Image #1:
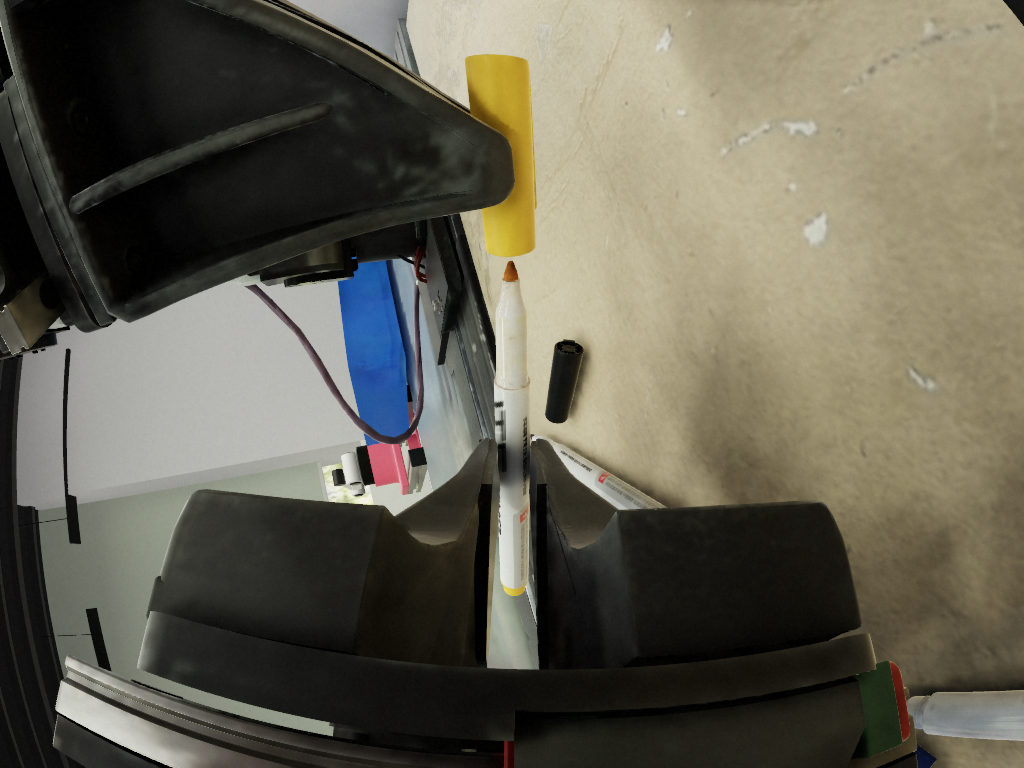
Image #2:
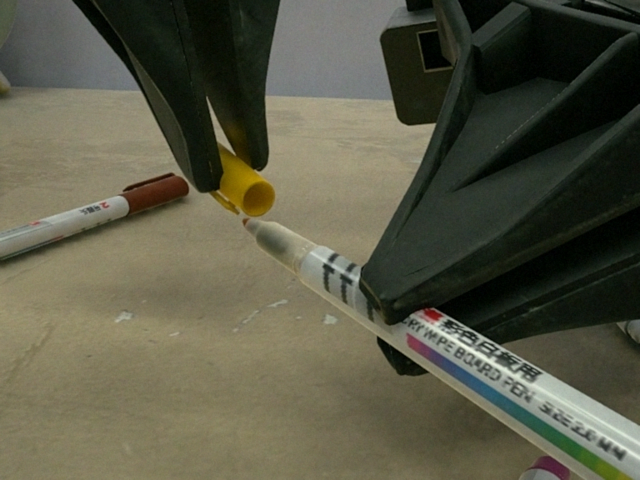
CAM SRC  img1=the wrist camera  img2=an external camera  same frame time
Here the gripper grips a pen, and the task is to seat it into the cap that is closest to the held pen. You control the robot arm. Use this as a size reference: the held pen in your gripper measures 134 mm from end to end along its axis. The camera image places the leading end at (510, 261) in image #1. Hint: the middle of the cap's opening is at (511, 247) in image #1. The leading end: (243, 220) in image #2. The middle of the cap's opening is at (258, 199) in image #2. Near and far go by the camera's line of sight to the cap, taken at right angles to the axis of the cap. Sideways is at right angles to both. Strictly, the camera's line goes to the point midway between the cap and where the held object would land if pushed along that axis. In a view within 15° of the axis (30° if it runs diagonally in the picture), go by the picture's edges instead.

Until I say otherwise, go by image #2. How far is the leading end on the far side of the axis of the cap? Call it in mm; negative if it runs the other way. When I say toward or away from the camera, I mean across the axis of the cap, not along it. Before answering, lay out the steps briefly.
Image #2: leading end at (243, 220), cap at (258, 199)
Image #1: leading end at (510, 261), cap at (511, 247)
Let g be the gap along the axis, d the offset away from image #2's camera, and s the offset downward in image #2
s ≈ 6.9 mm
In image #2 it looks 0.7 mm out along the axis: 0.58 g + 0.82 d - 0.03 s = 0.7
In image #1 it looks 3.4 mm out along the axis: 0.92 g + 0.18 d - 0.34 s = 3.4
Solving: g = 7.0 mm, d = -3.8 mm
Answer: -3.8
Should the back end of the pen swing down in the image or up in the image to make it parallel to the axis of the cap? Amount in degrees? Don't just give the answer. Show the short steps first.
Leading end at (243, 220)
50 mm back along its center line: (359, 293)
If it were straight, that would be at (345, 314)
The difference has a component of 25.4 px up in the image
At about 4.75 px/mm, that's 25.4 / 4.75 = 5.3 mm
Its back end leans asin(5.3 / 50) = 6° that way, so its leading end points down in the image
Answer: Down, 6°
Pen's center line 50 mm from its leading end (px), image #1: (512, 427)
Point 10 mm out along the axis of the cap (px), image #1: (514, 287)
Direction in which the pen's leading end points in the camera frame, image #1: [-0.01, -0.83, -0.55]
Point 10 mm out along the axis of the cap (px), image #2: (274, 213)
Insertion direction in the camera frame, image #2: [-0.51, -0.42, 0.75]
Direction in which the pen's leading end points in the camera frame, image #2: [-0.57, -0.33, 0.75]
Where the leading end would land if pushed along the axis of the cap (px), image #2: (233, 210)
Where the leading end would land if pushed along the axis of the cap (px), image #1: (508, 234)
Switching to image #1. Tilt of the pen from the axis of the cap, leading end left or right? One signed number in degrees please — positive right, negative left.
4
